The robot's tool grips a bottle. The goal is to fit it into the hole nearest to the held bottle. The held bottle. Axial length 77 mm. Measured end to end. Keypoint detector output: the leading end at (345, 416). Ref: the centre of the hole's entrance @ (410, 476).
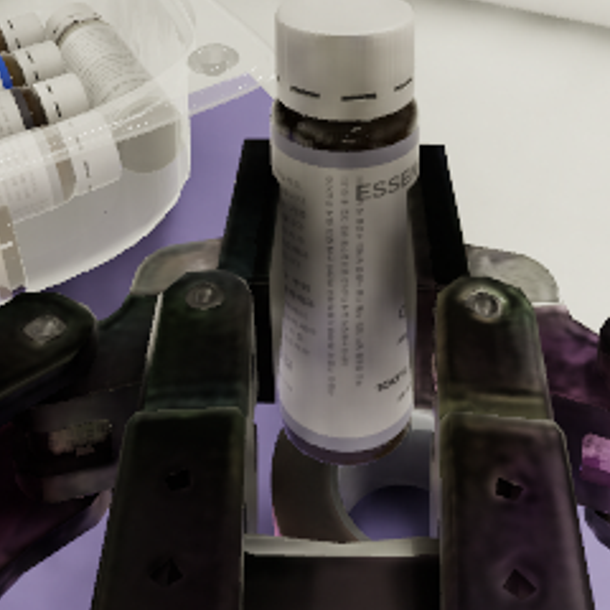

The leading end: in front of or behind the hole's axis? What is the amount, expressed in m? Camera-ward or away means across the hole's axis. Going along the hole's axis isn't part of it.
0.0003 m behind

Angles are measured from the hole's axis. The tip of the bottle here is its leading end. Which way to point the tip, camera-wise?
Away from the camera.

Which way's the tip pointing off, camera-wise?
Toward the camera.
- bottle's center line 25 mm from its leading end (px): (345, 297)
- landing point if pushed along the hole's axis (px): (346, 470)
